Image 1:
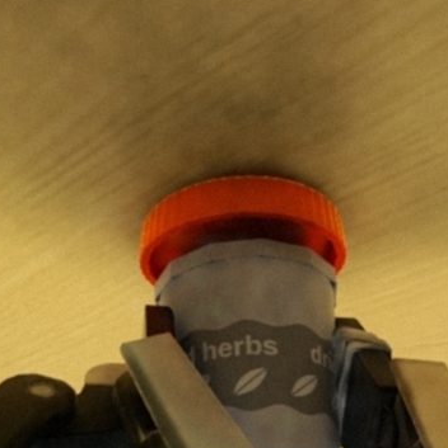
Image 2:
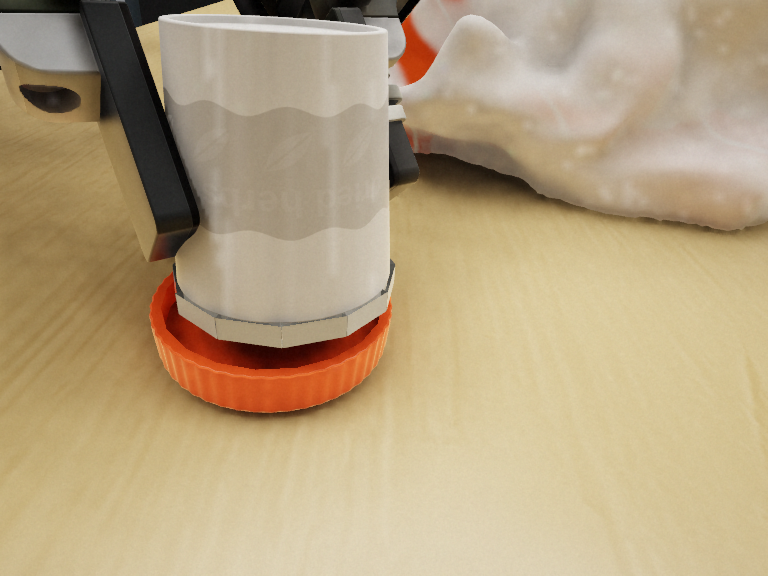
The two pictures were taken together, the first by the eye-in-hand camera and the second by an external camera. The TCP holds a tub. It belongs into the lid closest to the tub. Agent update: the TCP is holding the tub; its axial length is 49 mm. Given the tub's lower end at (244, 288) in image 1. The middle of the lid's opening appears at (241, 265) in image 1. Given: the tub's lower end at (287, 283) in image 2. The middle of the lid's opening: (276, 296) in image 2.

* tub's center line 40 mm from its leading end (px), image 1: (254, 440)
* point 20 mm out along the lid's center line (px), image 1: (244, 338)
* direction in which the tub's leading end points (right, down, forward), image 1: [0.02, -0.87, 0.49]
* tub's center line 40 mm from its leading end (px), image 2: (280, 83)
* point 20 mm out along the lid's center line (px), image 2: (274, 214)
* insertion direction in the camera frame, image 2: [-0.10, 0.83, 0.55]
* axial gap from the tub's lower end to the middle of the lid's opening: 4.9 mm
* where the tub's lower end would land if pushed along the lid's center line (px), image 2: (288, 302)
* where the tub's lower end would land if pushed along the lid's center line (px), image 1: (243, 271)
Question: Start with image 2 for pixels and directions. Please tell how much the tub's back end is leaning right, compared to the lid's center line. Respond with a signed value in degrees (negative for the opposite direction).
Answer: -1
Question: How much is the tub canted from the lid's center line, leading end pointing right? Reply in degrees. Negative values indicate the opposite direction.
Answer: 1
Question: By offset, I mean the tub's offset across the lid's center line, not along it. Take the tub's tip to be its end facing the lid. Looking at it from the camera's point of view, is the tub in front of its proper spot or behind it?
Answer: front
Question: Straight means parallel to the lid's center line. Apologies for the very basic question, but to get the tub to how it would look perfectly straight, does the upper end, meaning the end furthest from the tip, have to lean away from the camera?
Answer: No
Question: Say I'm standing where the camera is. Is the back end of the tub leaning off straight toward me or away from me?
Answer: Away
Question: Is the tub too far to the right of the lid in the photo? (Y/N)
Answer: Y
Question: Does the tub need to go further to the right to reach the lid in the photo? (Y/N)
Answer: N
